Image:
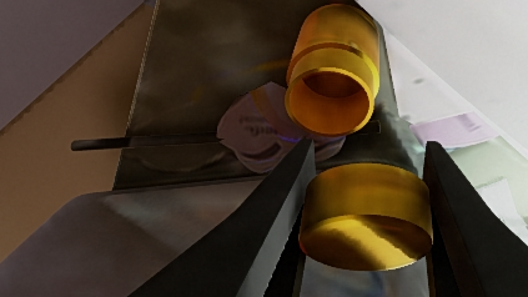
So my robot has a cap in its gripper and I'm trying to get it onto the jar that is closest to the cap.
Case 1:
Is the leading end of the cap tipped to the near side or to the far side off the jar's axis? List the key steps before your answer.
If it were straight, the cap would be seen about 51° from end-on
It's seen about 62° from end-on
Its back end leans 62 - 51 = 11° to the far side, so its leading end points to the near side
=> Near side
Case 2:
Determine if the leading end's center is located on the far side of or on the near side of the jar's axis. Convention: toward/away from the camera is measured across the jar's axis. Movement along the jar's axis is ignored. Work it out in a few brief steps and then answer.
Leading end at (367, 197), jar at (329, 104)
Gap along the axis ≈ 26.3 mm
Pushed straight on, it lands at (370, 120)
Its miss has a component of 13.1 px to the far side
Scale that way ≈ 2.78 px/mm
Offset = 13.1 / 2.78 = 4.7 mm
=> Far side
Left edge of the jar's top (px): (284, 100)
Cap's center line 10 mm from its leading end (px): (366, 241)
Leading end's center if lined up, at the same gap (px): (317, 179)
